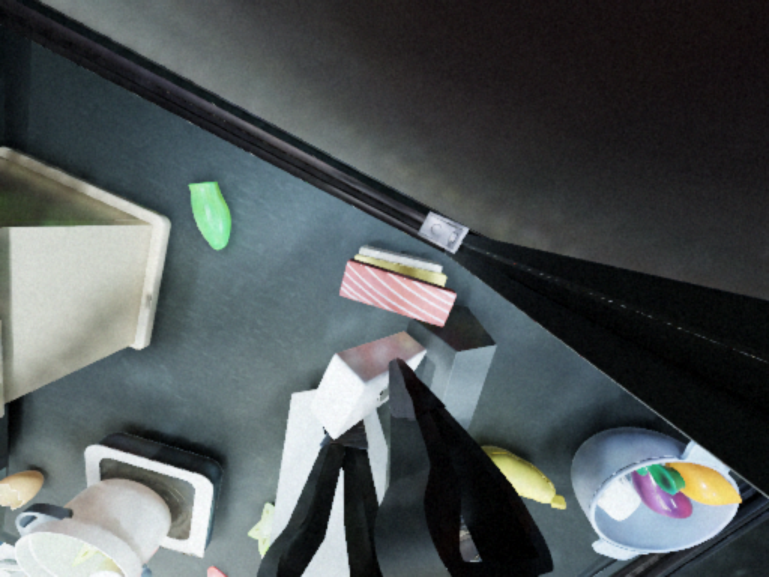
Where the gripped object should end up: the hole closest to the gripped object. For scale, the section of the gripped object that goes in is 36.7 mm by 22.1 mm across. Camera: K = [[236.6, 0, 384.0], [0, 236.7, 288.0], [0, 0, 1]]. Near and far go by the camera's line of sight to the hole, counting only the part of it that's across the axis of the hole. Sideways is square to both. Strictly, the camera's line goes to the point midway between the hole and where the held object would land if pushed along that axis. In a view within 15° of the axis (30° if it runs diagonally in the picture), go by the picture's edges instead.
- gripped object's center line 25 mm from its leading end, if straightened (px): (373, 364)

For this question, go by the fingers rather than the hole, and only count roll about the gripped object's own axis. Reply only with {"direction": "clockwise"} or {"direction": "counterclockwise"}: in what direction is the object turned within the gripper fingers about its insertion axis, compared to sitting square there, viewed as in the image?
{"direction": "counterclockwise"}

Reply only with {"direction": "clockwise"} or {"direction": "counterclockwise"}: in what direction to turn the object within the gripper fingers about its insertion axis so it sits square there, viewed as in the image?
{"direction": "clockwise"}
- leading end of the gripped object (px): (403, 359)
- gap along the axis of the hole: 10 mm

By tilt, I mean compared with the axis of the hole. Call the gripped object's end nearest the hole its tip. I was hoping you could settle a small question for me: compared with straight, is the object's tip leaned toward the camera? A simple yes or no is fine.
No

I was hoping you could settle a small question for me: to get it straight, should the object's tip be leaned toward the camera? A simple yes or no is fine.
Yes

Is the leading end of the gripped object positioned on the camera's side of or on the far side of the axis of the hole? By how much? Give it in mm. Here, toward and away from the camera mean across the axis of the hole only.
1 mm to the far side

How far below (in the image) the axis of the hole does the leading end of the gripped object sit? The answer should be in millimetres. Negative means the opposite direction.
-15
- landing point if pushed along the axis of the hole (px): (415, 357)
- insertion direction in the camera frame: [0.87, 0.00, 0.49]

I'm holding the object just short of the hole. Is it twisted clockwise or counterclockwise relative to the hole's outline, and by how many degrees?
Clockwise, 13 degrees.

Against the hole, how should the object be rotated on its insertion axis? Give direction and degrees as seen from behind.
Anticlockwise 13°

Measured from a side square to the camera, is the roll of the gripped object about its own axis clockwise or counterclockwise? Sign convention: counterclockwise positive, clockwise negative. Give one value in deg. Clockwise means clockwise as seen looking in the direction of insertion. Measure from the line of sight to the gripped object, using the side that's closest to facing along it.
26
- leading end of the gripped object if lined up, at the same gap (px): (408, 380)
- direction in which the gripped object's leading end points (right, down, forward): [0.54, -0.01, 0.84]
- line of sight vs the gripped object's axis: 33 degrees

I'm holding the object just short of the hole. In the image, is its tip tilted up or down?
Up
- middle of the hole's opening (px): (420, 377)
